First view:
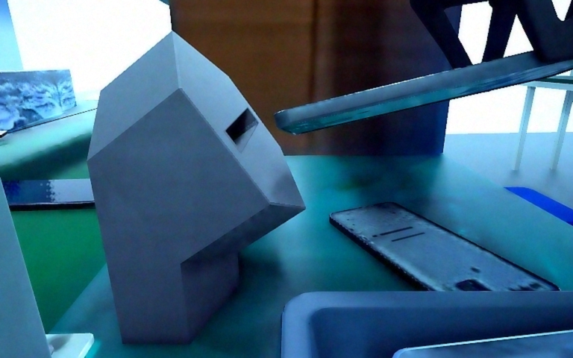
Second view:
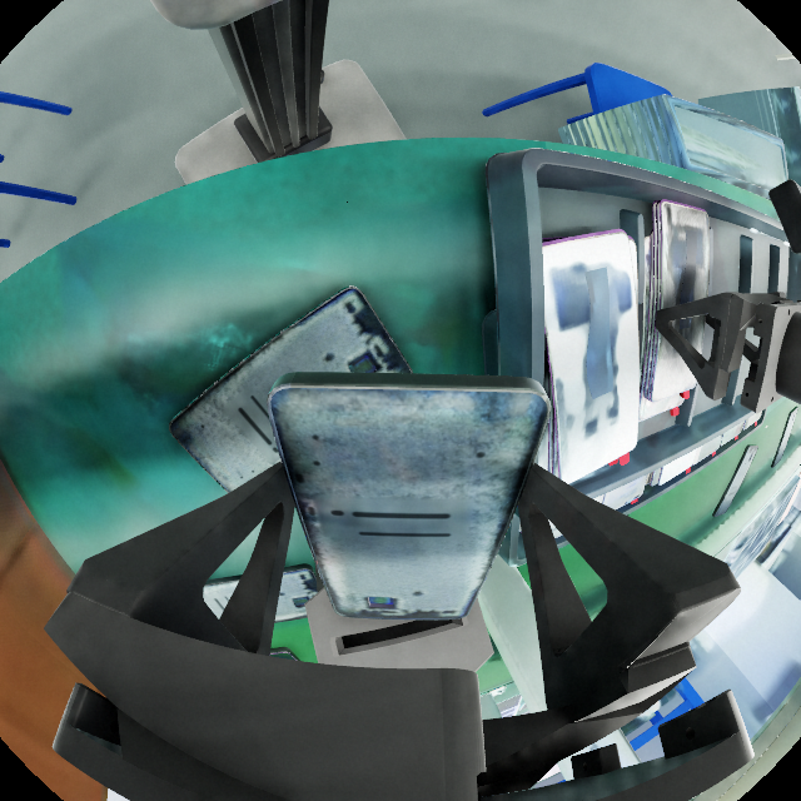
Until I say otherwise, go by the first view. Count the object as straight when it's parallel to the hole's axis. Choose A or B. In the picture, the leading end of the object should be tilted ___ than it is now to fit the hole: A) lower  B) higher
A
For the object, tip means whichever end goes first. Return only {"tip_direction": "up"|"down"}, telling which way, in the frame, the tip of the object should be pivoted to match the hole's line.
{"tip_direction": "down"}
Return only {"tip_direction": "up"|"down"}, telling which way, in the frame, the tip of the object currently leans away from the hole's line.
{"tip_direction": "up"}
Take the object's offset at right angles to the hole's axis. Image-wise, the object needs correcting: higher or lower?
Higher
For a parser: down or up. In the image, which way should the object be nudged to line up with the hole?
up
